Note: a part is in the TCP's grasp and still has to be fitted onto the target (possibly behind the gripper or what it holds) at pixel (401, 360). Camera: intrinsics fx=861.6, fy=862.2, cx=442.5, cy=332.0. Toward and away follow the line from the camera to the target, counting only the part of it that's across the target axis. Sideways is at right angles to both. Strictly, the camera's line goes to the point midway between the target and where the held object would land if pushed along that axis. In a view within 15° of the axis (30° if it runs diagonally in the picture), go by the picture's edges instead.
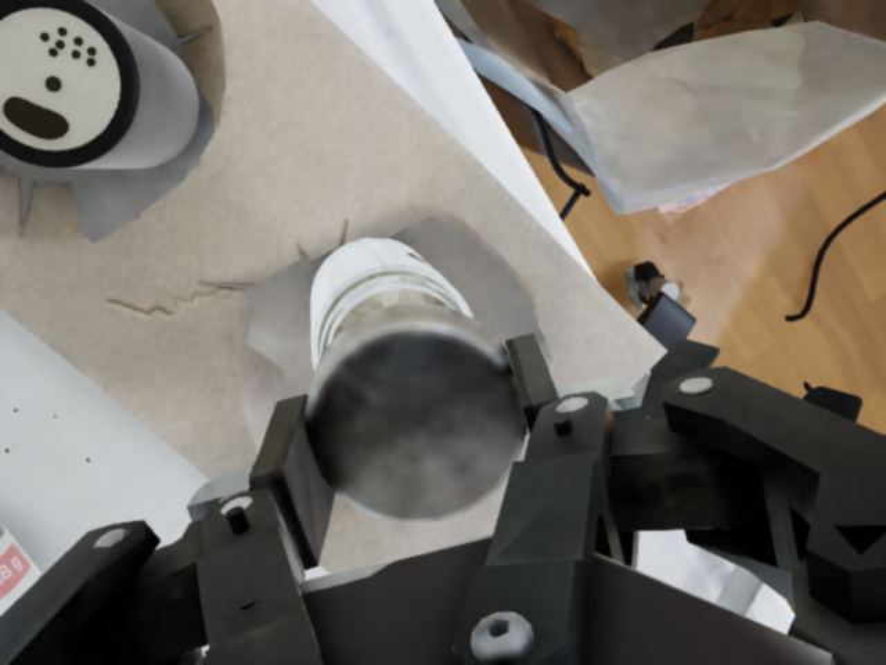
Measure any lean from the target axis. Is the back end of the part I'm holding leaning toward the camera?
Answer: No.
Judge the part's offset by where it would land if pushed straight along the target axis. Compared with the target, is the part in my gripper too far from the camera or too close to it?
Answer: It's too far from the camera.
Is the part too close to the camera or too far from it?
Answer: Too far
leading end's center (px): (415, 402)
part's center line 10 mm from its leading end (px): (416, 422)
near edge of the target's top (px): (370, 287)
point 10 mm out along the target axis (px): (406, 371)
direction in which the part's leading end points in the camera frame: [-0.04, -0.33, 0.94]
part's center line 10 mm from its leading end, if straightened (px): (421, 416)
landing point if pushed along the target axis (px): (403, 372)
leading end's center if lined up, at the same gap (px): (414, 389)
